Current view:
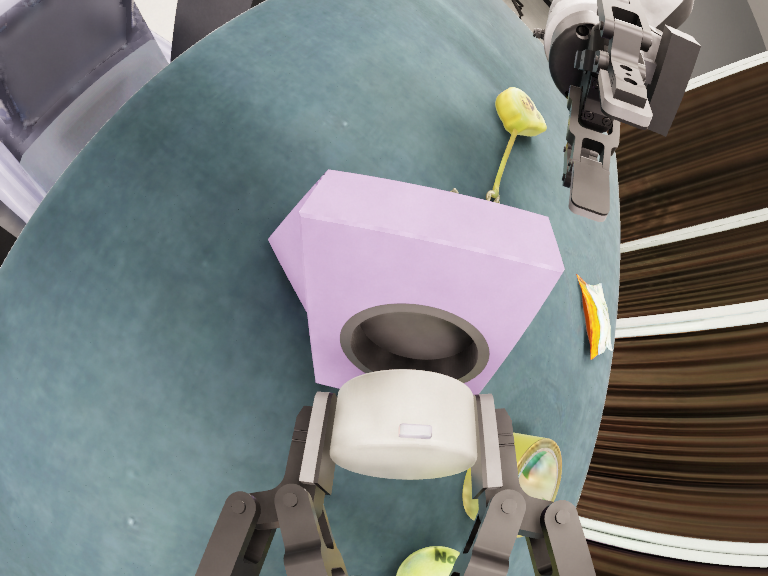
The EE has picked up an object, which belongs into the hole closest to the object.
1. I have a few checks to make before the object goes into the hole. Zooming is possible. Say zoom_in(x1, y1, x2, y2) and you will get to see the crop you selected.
zoom_in(260, 260, 520, 520)
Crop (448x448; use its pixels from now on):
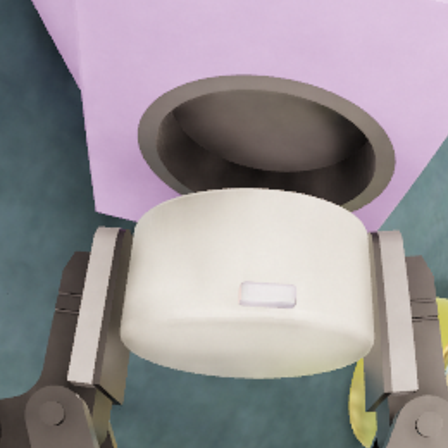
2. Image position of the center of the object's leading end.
[250, 244]
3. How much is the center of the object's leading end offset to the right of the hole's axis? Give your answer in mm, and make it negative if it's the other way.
0
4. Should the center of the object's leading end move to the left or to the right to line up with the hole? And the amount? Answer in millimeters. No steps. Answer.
0 mm
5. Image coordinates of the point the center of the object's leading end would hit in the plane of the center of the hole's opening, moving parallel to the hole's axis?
[265, 153]
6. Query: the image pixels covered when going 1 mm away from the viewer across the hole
2.1
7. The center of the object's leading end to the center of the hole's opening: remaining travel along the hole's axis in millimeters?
26 mm
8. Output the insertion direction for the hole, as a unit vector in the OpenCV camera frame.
[0.18, -0.71, 0.68]
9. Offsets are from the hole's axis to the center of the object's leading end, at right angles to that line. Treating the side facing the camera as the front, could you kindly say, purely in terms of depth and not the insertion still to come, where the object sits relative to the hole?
In front of it
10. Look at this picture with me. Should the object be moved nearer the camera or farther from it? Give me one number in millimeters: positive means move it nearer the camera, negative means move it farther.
-4 mm
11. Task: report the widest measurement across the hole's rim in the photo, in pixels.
222 px
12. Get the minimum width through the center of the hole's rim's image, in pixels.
123 px
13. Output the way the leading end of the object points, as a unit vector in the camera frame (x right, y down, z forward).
[0.06, -0.72, 0.69]
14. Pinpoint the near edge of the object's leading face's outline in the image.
[260, 187]
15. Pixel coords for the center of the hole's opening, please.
[264, 162]
